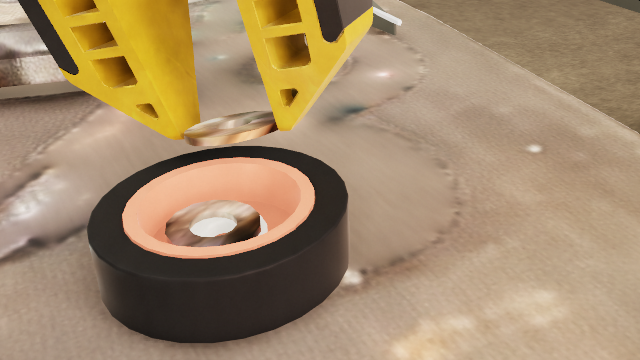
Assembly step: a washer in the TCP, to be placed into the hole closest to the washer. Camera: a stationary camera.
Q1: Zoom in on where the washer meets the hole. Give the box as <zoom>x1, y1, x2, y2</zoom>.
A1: <zoom>50, 0, 410, 360</zoom>
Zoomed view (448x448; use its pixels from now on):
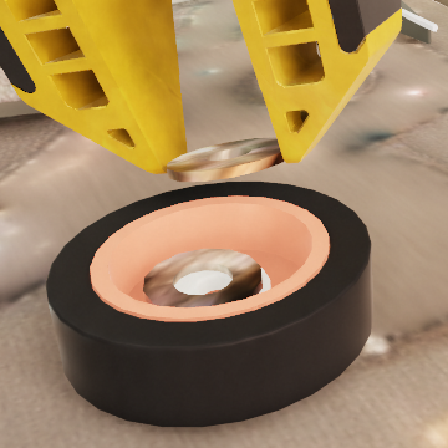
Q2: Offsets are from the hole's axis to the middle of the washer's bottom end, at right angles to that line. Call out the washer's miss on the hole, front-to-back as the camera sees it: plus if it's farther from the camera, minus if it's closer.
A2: +22.0 mm
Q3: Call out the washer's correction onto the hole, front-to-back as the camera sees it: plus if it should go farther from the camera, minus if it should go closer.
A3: -22.0 mm
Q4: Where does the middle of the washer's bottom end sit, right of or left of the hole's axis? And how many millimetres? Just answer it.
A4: 6.6 mm right
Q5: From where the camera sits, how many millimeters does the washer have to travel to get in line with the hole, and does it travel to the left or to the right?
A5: 6.6 mm, to the left
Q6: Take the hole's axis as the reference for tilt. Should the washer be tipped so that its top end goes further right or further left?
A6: right
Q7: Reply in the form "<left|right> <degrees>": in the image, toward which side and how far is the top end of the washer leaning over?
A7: left 5.3
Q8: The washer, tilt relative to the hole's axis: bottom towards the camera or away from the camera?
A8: towards
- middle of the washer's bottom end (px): [230, 163]
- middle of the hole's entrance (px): [211, 250]
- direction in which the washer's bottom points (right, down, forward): [0.17, 0.94, 0.29]
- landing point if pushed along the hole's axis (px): [234, 201]
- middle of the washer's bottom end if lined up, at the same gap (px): [206, 210]
